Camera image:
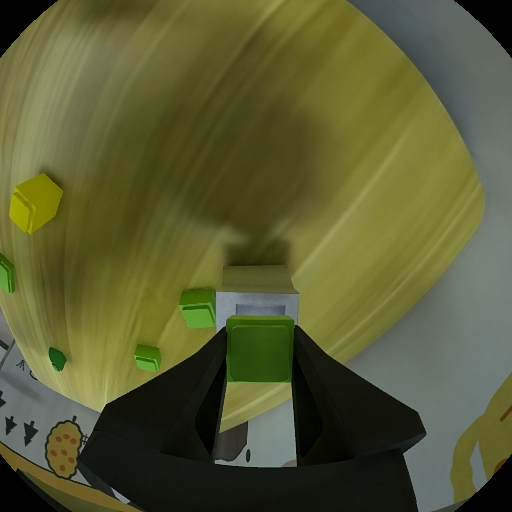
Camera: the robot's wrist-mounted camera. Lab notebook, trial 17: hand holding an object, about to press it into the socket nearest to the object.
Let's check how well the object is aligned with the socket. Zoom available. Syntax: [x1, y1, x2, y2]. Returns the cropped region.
[210, 270, 320, 380]
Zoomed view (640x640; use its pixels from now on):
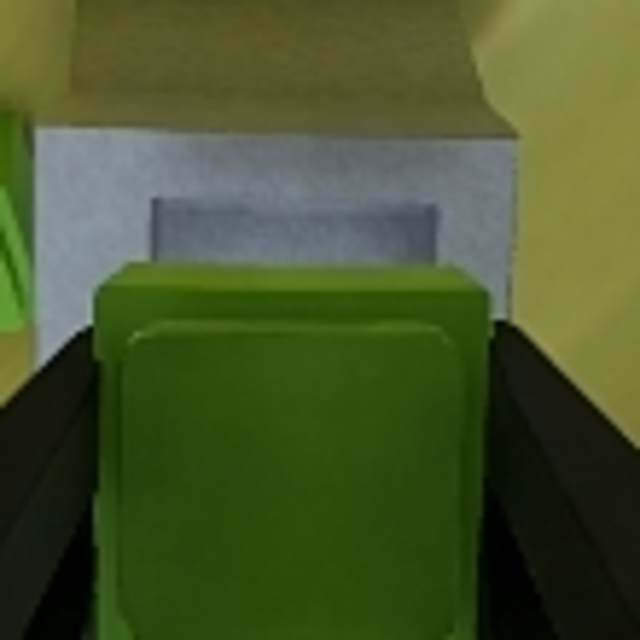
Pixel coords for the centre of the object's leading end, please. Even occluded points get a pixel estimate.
[290, 429]
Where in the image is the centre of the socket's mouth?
[290, 338]
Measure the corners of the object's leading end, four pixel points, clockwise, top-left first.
[122, 261], [462, 264], [454, 583], [122, 580]
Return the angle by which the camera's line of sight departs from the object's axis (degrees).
13°
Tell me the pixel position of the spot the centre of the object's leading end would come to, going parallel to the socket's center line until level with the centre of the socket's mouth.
[290, 323]
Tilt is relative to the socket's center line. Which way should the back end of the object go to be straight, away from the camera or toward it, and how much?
Away from the camera, 10 degrees.
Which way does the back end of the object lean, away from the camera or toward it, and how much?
Toward the camera, 10 degrees.
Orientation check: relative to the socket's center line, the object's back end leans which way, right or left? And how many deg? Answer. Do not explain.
0°
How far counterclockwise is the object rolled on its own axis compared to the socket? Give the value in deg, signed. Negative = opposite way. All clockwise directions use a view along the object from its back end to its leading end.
1
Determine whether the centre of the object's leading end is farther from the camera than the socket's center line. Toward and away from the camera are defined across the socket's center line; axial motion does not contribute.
No
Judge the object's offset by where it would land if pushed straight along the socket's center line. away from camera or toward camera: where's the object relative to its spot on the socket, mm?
toward camera, 2.0 mm
